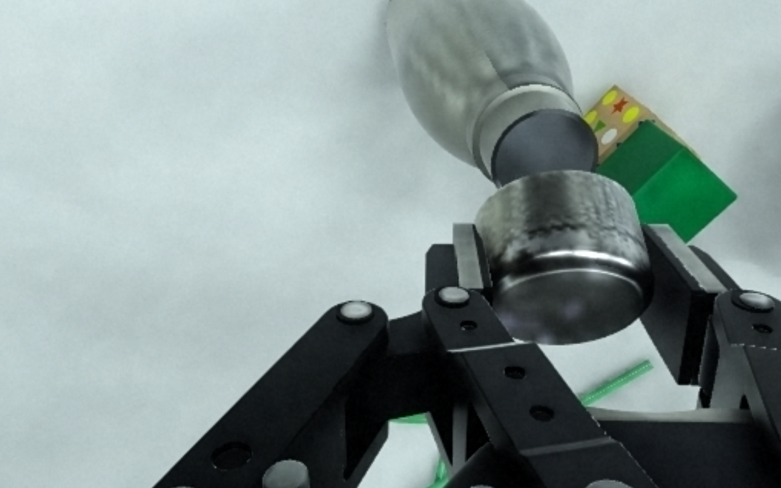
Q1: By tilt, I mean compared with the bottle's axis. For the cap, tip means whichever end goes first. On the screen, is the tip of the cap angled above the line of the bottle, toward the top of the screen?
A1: Yes
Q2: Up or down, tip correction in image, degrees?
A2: Down 24°
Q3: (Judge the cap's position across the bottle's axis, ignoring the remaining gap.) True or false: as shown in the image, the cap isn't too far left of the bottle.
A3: False
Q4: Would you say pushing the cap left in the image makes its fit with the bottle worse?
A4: Yes
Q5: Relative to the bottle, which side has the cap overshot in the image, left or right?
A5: Left
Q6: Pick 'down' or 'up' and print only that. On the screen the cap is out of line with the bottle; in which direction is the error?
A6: down
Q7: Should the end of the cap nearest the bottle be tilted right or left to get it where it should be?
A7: left
